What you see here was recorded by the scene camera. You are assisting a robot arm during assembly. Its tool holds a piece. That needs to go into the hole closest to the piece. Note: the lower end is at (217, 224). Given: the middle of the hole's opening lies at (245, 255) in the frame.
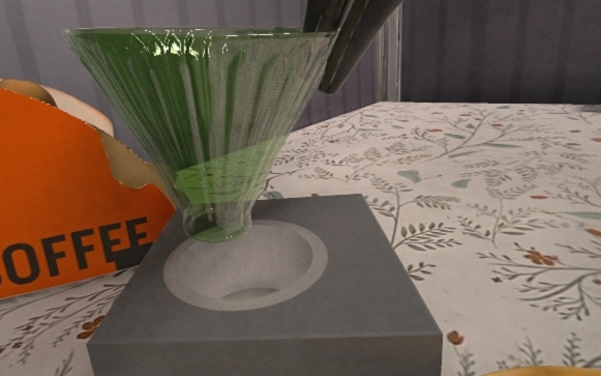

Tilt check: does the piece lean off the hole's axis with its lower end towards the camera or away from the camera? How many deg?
6.0° away
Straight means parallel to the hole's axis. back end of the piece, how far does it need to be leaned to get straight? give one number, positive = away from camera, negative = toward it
+6.0°
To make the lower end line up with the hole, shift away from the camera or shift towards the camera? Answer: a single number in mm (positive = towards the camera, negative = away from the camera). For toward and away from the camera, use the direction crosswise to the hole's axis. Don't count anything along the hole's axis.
23.3
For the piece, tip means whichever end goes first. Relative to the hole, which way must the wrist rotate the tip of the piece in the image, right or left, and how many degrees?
Right, 4.9 degrees
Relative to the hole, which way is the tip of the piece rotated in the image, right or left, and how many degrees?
Left, 4.9 degrees
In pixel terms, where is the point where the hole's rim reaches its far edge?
(239, 226)
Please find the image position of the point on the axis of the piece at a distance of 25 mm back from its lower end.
(215, 172)
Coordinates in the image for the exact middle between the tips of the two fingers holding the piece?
(316, 77)
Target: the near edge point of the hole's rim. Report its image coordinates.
(253, 297)
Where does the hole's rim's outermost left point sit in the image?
(177, 265)
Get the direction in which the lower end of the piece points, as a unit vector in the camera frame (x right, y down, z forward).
[0.00, 0.93, 0.36]
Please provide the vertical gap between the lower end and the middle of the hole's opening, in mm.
3.3
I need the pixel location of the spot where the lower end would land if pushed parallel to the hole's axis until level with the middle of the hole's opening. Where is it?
(218, 231)
